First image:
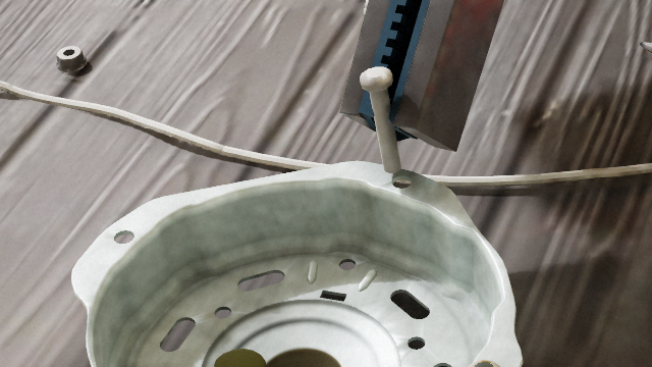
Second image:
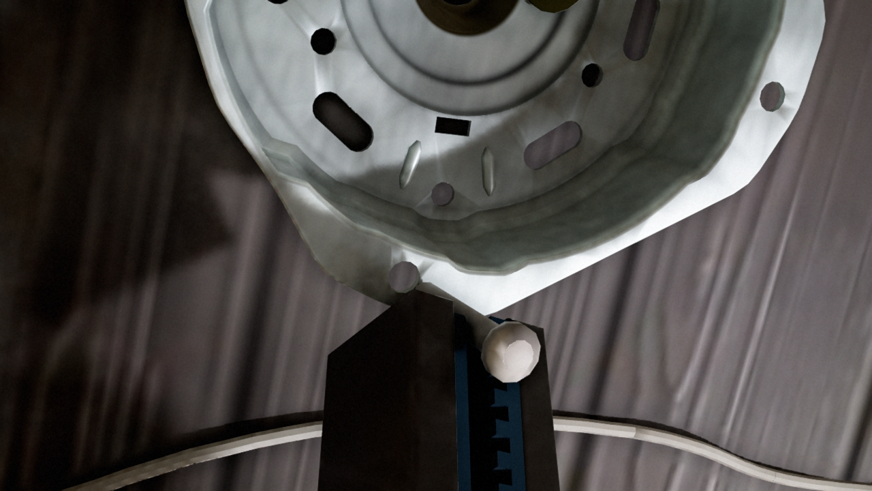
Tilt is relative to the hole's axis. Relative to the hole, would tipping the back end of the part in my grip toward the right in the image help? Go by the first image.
Yes

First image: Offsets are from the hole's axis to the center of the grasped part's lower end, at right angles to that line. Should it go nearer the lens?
Yes

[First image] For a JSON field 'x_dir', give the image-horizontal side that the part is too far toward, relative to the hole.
left

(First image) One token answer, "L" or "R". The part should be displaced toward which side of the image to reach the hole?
R
